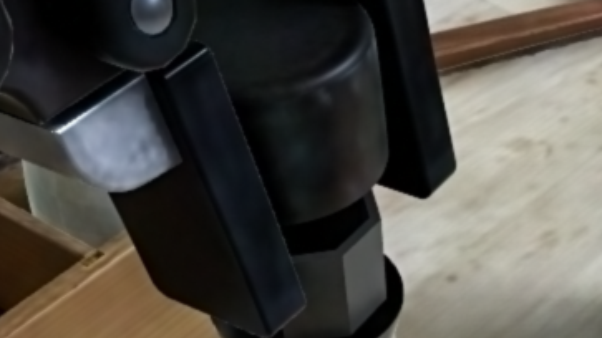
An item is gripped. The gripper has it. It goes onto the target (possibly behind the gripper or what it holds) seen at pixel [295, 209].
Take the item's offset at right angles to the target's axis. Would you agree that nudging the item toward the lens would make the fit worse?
No
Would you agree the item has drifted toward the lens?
No
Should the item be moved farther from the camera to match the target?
No
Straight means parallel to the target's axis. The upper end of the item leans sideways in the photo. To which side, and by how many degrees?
Left, 5°
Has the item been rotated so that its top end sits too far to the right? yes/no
no
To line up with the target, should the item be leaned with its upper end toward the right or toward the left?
Its upper end should be leaned toward the right.
